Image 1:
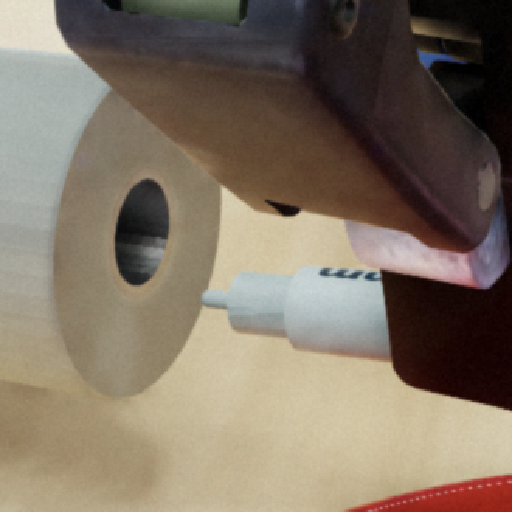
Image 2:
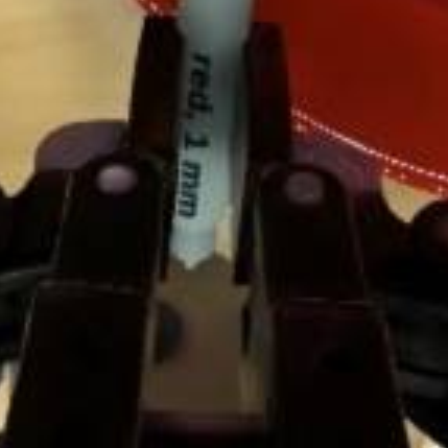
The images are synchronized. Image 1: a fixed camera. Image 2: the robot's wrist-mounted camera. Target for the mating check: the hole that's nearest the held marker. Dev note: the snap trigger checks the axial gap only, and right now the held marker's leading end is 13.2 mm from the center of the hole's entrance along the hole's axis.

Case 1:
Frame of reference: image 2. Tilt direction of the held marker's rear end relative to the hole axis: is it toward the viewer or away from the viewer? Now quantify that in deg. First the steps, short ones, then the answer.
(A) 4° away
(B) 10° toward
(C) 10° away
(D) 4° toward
If it were straight, the held marker would be seen about 43° from end-on
It's seen about 39° from end-on
Its rear end leans 43 - 39 = 4° toward the viewer, so its leading end points away from the viewer
Final answer: D
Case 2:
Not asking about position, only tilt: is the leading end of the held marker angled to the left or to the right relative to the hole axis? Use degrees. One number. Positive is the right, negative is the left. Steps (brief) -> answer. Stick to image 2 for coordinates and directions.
Leading end at [189, 266]
50 mm back along its center line: [209, 60]
If it were straight, that would be at [205, 44]
The difference has a component of 4.8 px to the right
At about 6.14 px/mm, that's 4.8 / 6.14 = 0.8 mm
Its rear end leans asin(0.8 / 50) = 1° that way, so its leading end points to the left
Final answer: -1
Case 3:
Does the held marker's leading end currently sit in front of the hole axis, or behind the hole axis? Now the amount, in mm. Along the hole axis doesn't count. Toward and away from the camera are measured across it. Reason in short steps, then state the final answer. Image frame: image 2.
Image 2: leading end at [189, 266], hole at [142, 330]
Image 1: leading end at [202, 298], hole at [142, 232]
Let g be the gap along the axis, d the offset away from image 2's camera, and s the offset to the right in image 2
s ≈ 8.0 mm
In image 2 it looks 11.0 mm out along the axis: 0.64 g + 0.76 d - 0.02 s = 11.0
In image 1 it looks 7.9 mm across the axis (down is positive): 0.76 d + 0.65 s = 7.9
Solving: g = 13.2 mm, d = 3.6 mm
Final answer: behind, 3.6 mm
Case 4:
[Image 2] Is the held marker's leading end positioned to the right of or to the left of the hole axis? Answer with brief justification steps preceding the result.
Leading end at [189, 266], hole at [142, 330]
Gap along the axis ≈ 13.2 mm
Pushed straight in, it lands at [186, 316]
Its miss has a component of 42.6 px to the right
Scale that way ≈ 5.31 px/mm
Offset = 42.6 / 5.31 = 8.0 mm
Final answer: right
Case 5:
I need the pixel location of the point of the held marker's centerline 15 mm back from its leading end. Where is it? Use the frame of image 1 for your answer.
[295, 307]
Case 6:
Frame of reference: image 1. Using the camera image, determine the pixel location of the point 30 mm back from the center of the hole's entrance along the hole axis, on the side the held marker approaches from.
[329, 259]
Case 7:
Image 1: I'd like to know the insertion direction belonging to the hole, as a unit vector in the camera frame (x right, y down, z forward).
[-0.86, -0.13, 0.49]
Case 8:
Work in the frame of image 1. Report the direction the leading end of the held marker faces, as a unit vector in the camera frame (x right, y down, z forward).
[-0.84, -0.07, 0.54]
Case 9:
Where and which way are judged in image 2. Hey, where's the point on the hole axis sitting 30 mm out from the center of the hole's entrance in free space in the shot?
[148, 210]
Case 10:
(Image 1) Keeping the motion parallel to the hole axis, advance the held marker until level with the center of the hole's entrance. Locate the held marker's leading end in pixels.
[121, 285]
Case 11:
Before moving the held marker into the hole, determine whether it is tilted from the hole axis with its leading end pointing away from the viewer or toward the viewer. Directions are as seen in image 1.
away
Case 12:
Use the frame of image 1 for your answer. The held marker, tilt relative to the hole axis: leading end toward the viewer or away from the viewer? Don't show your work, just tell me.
away
